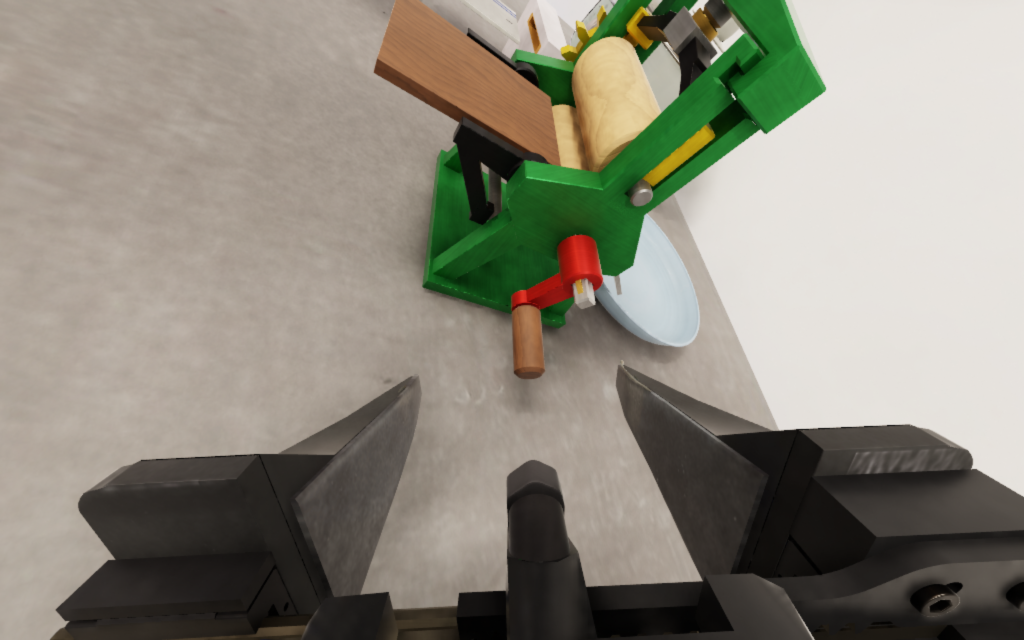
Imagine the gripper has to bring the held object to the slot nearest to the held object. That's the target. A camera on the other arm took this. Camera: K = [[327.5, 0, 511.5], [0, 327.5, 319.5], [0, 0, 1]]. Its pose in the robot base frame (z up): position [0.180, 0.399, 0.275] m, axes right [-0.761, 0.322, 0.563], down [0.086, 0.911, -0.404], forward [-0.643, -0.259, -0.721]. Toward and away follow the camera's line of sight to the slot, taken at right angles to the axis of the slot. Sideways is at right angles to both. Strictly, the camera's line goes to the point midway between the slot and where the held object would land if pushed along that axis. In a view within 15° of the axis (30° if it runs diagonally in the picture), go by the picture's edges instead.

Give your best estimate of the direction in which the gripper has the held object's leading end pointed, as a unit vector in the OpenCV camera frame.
[0.83, 0.16, 0.54]

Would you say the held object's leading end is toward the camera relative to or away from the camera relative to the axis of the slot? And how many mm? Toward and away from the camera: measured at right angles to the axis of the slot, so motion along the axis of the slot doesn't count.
Hard to tell from this view: somewhere between 4.0 mm toward and 10.0 mm away. A closer look or another angle would help.

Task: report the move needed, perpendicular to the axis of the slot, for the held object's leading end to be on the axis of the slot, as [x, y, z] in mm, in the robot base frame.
[0.3, 0.9, 6.8]

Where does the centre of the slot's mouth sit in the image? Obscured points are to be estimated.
[533, 33]

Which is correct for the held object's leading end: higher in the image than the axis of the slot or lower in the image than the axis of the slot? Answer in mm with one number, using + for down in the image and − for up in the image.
6.3

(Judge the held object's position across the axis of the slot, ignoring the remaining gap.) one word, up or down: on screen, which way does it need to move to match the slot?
up

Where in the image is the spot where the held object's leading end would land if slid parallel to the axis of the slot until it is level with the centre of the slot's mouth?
[530, 39]

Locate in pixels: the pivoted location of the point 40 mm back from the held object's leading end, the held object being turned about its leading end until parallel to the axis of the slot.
[485, 3]

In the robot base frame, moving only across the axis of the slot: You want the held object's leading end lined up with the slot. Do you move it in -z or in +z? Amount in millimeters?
+z, 6.8 mm

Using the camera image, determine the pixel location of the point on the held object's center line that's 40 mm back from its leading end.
[485, 4]

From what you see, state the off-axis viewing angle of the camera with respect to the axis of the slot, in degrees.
70°

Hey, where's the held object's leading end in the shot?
[517, 28]

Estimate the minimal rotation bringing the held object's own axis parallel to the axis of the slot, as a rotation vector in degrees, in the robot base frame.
[0, -1, 0]

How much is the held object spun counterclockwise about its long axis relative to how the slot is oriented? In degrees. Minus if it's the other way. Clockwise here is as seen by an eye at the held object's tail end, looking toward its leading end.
-2

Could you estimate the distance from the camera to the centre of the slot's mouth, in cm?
48.6 cm

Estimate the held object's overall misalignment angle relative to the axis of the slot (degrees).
1°
